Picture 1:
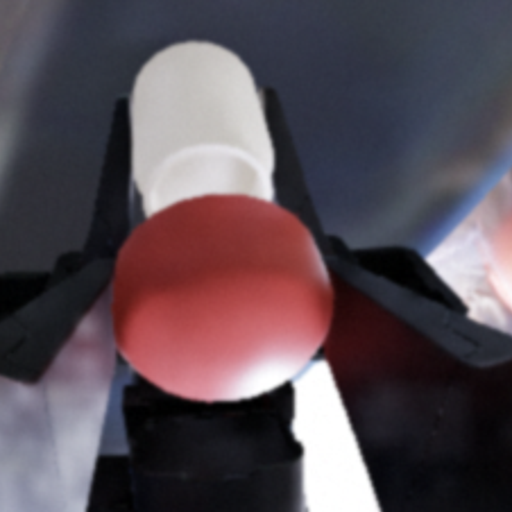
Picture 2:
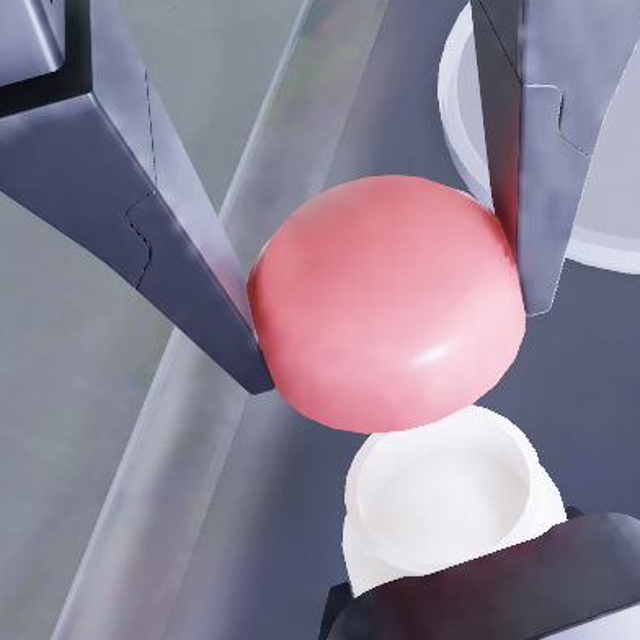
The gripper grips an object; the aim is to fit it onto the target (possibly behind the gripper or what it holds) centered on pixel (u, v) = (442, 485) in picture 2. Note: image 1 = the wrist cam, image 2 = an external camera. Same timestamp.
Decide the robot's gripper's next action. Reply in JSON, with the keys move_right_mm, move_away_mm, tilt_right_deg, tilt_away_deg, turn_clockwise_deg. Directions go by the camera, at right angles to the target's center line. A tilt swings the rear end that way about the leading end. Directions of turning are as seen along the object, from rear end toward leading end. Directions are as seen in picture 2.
{"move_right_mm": 1.6, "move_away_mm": -7.6, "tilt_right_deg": 1, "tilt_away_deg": -5, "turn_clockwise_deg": 0}
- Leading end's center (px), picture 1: x=218, y=282
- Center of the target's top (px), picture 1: x=208, y=199
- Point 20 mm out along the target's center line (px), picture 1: x=215, y=252
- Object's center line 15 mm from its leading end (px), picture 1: x=225, y=336
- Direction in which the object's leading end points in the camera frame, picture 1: [-0.06, -0.57, 0.82]
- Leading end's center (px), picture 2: x=393, y=327
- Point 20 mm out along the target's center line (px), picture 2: x=427, y=421
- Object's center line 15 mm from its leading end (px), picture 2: x=375, y=262
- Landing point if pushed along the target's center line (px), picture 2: x=424, y=451
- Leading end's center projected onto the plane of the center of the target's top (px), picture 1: x=204, y=175

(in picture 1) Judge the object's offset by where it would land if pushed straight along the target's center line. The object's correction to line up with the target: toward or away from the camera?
Away

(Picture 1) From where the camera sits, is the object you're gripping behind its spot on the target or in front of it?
In front
